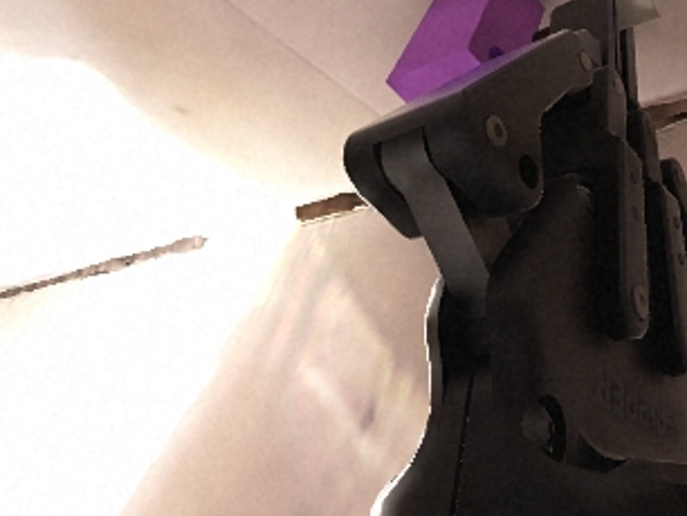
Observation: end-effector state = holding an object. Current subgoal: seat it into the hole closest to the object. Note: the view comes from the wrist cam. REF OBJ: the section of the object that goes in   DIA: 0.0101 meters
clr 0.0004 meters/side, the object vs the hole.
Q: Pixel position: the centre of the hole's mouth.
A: (498, 60)
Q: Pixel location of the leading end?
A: (539, 45)
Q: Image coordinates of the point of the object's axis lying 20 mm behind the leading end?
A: (588, 25)
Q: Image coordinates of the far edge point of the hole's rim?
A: (506, 57)
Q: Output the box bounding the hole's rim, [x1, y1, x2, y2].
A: [488, 45, 507, 74]
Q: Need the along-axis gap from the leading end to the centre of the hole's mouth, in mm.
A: 16.0
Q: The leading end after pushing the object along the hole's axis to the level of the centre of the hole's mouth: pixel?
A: (503, 59)
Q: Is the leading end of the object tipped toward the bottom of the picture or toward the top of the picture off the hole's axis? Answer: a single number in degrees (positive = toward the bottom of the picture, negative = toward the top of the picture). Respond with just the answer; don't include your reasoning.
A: 0
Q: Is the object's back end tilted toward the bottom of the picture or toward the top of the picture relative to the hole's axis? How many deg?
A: 0 deg
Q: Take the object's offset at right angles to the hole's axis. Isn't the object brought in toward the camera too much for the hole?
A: No
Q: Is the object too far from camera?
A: Yes
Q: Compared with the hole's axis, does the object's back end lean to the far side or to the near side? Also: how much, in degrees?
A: 0 deg
